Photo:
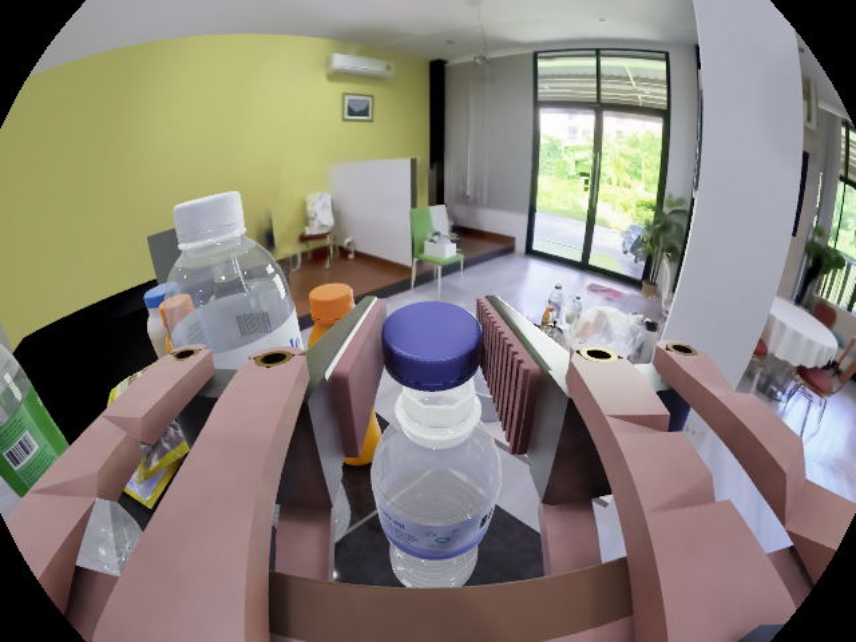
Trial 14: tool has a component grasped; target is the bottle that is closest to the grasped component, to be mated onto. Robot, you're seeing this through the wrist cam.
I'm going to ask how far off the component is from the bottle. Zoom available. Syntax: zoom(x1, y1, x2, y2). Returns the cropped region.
zoom(370, 300, 520, 450)
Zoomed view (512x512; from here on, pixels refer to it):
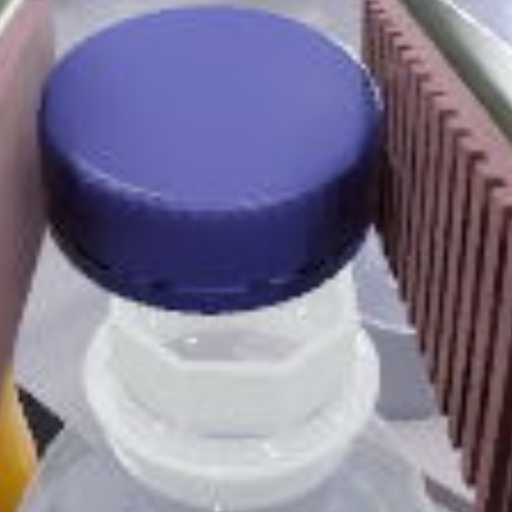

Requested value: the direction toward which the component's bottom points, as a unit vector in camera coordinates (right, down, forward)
[0.01, 0.81, 0.58]

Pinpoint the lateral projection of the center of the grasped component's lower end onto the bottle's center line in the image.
(236, 193)

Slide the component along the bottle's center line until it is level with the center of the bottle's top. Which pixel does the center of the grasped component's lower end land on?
(208, 288)

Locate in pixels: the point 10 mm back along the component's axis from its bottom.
(209, 107)

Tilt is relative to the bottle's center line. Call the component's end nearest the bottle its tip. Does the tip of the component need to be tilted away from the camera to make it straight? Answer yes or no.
no

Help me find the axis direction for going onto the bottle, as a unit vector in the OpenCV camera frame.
[0.00, 0.88, 0.47]

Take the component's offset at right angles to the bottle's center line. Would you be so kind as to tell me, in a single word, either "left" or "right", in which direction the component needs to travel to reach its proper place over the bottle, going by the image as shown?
right

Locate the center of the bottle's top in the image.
(233, 289)

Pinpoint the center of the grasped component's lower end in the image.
(209, 192)
